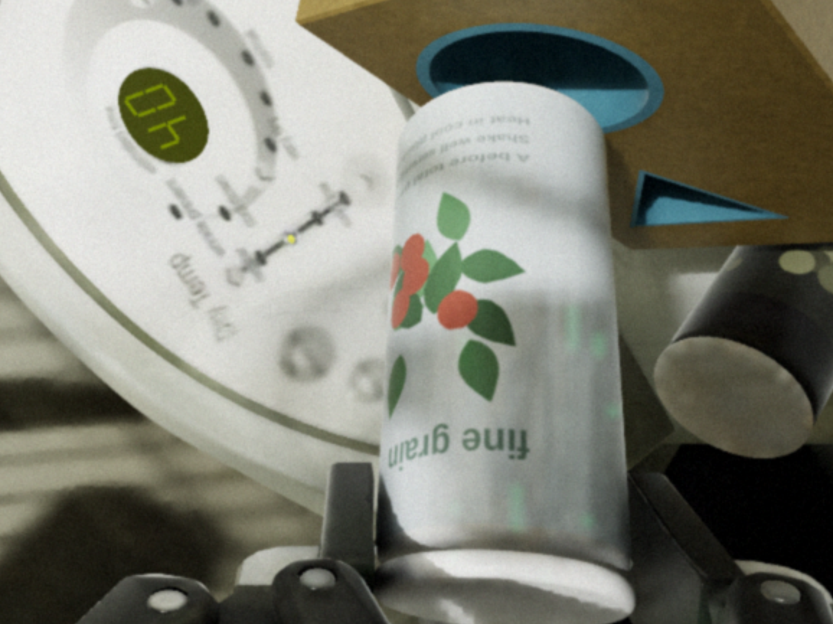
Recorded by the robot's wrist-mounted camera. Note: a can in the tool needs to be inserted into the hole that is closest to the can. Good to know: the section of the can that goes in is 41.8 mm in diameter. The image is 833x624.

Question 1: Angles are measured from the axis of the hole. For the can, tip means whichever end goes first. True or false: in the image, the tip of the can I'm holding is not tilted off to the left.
False

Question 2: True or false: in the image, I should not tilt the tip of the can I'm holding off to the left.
True

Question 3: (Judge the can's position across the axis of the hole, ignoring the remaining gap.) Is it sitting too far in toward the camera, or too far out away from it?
Too far out away from it

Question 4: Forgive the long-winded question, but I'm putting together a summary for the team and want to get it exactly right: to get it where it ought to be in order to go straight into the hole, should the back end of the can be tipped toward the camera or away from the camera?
Away

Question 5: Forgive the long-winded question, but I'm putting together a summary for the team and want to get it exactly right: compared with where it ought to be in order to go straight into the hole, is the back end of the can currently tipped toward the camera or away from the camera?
Toward

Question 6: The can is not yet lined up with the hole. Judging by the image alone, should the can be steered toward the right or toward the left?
Toward the right

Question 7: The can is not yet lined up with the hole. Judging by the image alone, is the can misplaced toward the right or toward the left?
Toward the left

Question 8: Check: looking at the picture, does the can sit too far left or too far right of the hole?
Too far left
